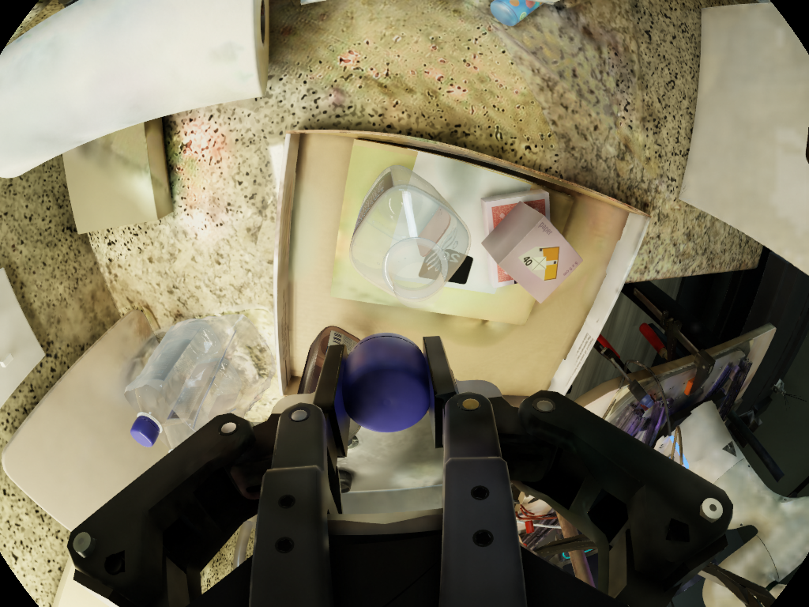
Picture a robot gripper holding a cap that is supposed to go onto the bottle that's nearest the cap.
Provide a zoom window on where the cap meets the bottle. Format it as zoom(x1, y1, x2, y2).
zoom(260, 210, 510, 460)
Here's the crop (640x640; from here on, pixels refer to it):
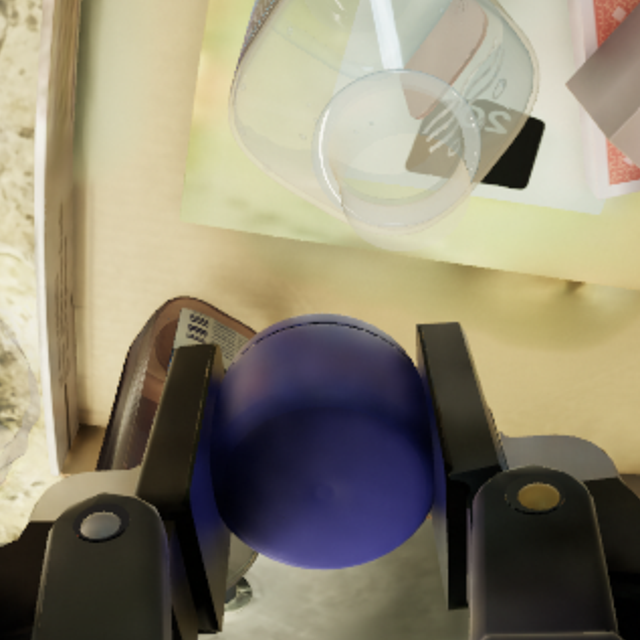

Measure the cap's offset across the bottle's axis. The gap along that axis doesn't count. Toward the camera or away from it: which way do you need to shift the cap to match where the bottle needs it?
Toward

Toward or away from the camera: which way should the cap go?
Toward the camera

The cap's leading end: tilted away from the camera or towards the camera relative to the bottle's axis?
away

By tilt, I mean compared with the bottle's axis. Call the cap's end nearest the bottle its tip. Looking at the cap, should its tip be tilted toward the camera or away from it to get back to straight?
toward

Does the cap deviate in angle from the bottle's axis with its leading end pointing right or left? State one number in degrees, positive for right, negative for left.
-1

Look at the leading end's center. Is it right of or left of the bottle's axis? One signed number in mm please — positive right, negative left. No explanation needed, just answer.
-16.7

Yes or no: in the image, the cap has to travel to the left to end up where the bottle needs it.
No

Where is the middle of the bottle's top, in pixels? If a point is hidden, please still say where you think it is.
(406, 194)

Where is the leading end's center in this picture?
(322, 400)

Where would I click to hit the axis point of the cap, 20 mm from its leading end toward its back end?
(324, 483)

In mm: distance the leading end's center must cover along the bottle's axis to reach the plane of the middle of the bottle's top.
37.4 mm

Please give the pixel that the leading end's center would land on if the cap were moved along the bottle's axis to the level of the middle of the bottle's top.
(319, 265)

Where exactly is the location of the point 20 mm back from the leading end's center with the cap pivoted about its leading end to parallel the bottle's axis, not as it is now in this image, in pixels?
(324, 503)

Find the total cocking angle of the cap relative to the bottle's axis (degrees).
10°
